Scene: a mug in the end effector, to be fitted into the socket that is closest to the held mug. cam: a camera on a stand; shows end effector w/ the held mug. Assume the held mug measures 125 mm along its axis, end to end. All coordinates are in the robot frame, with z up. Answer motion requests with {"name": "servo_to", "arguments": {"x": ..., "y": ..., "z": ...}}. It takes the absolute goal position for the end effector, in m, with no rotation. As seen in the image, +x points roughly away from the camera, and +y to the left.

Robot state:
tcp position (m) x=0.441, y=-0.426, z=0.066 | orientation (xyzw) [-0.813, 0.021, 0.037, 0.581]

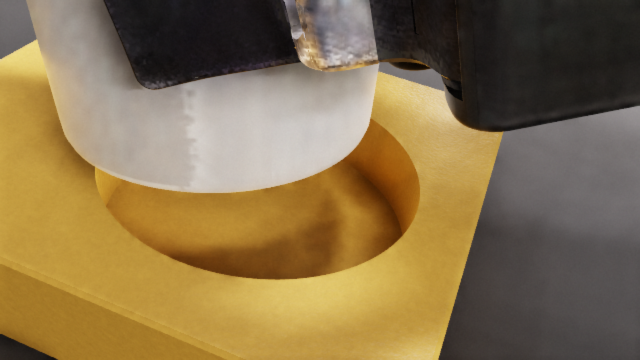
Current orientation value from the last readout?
[-0.813, 0.021, 0.037, 0.581]
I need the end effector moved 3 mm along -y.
{"name": "servo_to", "arguments": {"x": 0.441, "y": -0.429, "z": 0.066}}
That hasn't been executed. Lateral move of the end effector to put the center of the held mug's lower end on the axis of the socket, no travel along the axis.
{"name": "servo_to", "arguments": {"x": 0.432, "y": -0.437, "z": 0.066}}
